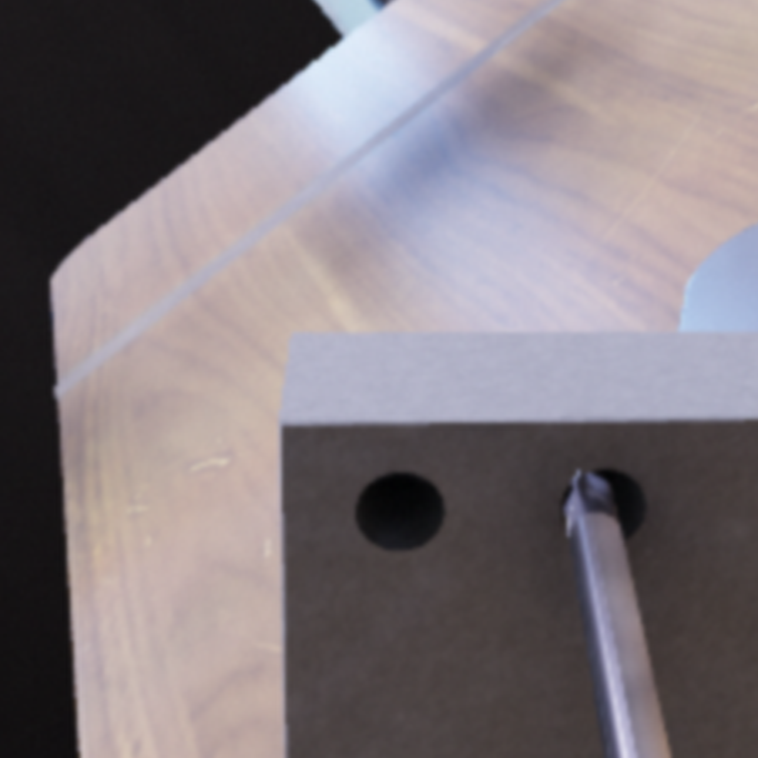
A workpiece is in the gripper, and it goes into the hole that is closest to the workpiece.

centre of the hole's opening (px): [603, 508]
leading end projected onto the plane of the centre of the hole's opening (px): [580, 457]
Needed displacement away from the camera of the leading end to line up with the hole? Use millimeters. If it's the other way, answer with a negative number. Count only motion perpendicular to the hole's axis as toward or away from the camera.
8
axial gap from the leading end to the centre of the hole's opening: 5 mm
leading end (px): [583, 476]
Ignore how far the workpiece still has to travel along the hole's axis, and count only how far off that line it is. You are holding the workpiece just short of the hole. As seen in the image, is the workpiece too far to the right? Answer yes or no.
No
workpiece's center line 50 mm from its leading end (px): [630, 728]
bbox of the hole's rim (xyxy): [559, 469, 646, 547]
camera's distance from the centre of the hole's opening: 22.8 cm
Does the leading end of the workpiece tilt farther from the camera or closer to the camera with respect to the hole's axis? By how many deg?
farther, 1°
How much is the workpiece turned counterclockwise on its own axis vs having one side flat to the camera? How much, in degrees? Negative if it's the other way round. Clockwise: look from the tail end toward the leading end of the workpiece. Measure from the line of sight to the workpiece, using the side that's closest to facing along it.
-23
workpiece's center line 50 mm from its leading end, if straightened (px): [634, 731]
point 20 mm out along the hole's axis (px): [621, 595]
